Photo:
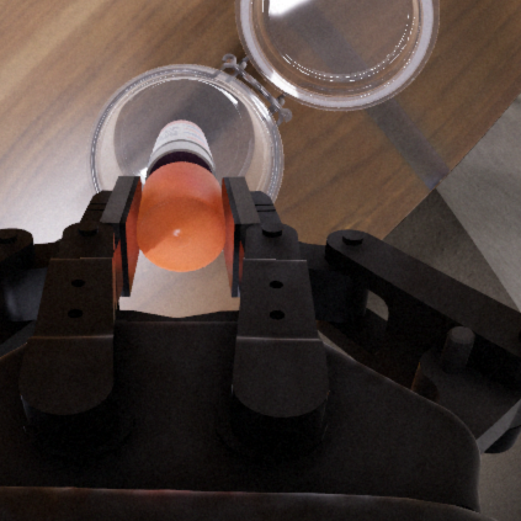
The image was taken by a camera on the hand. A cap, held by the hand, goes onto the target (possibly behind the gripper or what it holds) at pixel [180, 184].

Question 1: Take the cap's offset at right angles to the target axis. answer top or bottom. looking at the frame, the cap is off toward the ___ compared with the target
bottom
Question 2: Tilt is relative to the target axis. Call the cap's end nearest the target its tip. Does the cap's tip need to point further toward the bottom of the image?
Yes
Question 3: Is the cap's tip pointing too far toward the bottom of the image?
No
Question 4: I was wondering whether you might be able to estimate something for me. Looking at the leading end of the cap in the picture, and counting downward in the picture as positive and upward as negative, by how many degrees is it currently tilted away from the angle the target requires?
-13°
